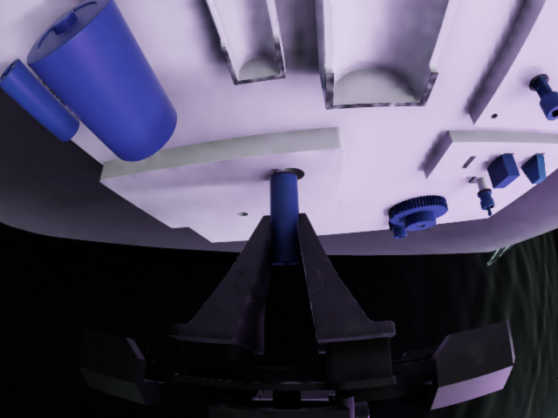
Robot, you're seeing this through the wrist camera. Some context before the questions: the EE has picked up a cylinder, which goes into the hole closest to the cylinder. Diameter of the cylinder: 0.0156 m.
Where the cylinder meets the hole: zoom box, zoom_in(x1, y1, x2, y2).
zoom_in(190, 150, 350, 310)
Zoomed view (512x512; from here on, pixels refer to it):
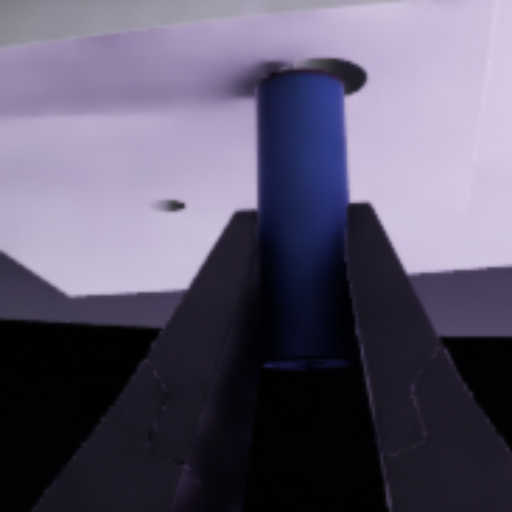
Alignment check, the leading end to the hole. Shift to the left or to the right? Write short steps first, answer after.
Leading end at (299, 85), hole at (320, 81)
Gap along the axis ≈ 1.9 mm
Pushed straight in, it lands at (298, 75)
Its miss has a component of 20.8 px to the left
Scale that way ≈ 5.61 px/mm
Offset = 20.8 / 5.61 = 3.7 mm
So: Right
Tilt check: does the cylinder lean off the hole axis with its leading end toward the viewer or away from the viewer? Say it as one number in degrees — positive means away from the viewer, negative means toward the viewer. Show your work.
Leading end at (299, 85)
30 mm back along its center line: (305, 250)
If it were straight, that would be at (307, 247)
The difference has a component of 3.3 px away from the viewer
At about 1.73 px/mm, that's 3.3 / 1.73 = 1.9 mm
Its back end leans asin(1.9 / 30) = 4° that way, so its leading end points toward the viewer
So: -4
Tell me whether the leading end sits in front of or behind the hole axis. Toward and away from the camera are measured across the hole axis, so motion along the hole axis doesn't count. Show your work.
Leading end at (299, 85), hole at (320, 81)
Gap along the axis ≈ 1.9 mm
Pushed straight in, it lands at (298, 75)
Its miss has a component of 6.7 px toward the viewer
Scale that way ≈ 2.58 px/mm
Offset = 6.7 / 2.58 = 2.6 mm
So: In front
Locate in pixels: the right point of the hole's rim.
(367, 78)
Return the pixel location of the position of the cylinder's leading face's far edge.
(300, 101)
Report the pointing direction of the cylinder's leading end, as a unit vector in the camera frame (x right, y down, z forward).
[-0.03, -0.96, 0.29]
